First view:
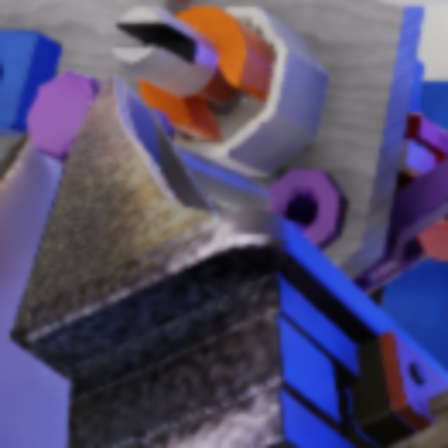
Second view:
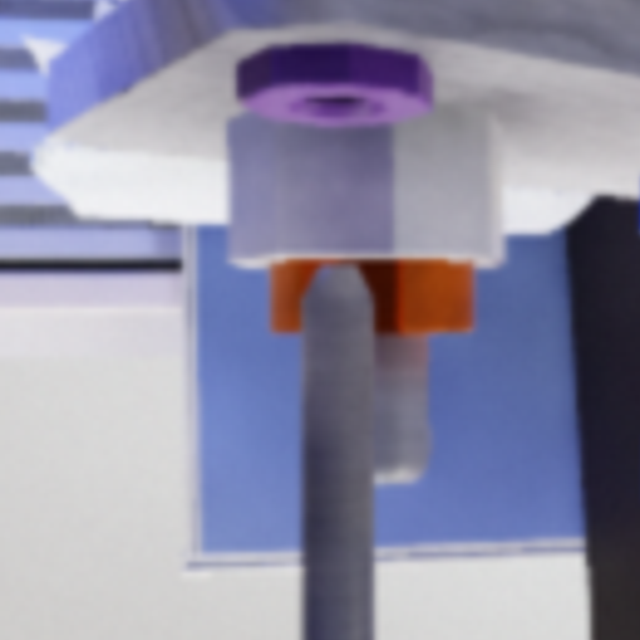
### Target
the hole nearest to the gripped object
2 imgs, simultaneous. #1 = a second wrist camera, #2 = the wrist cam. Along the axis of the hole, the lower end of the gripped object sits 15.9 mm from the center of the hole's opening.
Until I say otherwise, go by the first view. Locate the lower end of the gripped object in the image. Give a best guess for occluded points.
[262, 201]

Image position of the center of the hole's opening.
[298, 210]

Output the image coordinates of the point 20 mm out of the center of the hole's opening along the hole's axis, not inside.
[248, 187]

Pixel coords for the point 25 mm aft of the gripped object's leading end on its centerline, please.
[193, 172]

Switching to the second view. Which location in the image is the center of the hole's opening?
[337, 108]

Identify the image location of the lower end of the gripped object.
[337, 266]

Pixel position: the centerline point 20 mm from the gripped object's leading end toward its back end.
[337, 470]

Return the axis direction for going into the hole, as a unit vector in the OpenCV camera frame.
[-0.01, -1.00, -0.03]

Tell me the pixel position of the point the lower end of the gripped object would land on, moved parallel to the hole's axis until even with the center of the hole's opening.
[335, 103]

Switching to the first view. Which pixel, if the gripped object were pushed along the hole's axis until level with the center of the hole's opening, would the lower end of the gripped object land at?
[301, 218]

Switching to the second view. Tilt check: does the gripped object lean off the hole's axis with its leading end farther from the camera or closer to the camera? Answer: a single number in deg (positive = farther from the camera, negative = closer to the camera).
1

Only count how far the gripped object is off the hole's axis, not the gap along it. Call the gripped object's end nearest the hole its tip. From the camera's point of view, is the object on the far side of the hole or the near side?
The near side

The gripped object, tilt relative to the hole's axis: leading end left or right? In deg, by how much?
1° right

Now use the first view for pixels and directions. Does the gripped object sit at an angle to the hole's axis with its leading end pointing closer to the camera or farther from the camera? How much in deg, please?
1° farther
